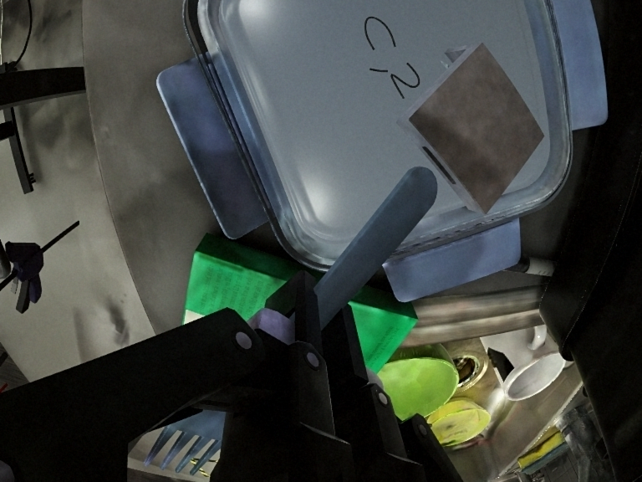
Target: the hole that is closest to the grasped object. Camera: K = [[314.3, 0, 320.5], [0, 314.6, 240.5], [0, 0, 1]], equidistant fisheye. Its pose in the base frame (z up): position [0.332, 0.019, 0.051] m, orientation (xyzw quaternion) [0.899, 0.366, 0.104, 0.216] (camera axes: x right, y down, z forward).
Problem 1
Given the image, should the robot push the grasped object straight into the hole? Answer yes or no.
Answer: No. Tilt the grasped object's back end 3° to the left and 4° away from the viewer, pivoting on its leading end. Roll it 18° anticlockwise, as seen from its back end. Then slide it straight in.
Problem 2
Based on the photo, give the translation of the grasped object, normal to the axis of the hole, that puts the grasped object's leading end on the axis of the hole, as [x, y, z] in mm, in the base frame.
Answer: [0.0, 0.1, 0.4]
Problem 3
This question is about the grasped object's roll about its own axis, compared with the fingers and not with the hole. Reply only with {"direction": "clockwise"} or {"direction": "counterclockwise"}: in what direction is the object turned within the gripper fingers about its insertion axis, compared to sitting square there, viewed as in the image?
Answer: {"direction": "clockwise"}
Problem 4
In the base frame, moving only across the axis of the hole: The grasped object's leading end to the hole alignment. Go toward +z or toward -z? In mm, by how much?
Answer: 0 mm
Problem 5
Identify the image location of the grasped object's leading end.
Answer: (432, 173)
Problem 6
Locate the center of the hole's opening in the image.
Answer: (439, 165)
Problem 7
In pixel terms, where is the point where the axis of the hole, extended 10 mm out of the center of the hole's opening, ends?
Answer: (422, 185)
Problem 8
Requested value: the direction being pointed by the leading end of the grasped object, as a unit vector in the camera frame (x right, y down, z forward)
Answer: [0.65, -0.76, -0.01]
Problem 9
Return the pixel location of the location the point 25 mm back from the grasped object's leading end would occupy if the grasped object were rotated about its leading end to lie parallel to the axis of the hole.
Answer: (387, 223)
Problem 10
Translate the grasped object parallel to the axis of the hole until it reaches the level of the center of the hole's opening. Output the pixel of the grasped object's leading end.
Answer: (439, 165)
